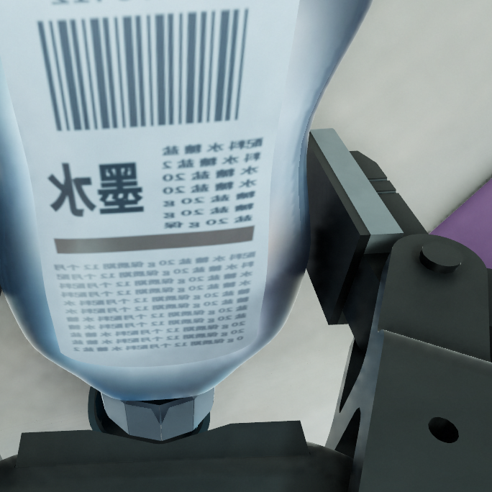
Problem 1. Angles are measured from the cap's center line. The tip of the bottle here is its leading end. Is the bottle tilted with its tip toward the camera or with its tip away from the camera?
It's tilted 6° with its tip away from the camera.

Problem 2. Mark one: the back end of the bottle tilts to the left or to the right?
left

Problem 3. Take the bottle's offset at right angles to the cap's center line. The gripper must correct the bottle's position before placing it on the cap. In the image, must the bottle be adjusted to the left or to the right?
To the left

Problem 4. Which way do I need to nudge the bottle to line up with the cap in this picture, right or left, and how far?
Left, 2.0 mm

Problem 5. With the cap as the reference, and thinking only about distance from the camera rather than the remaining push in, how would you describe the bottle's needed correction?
Further from the camera
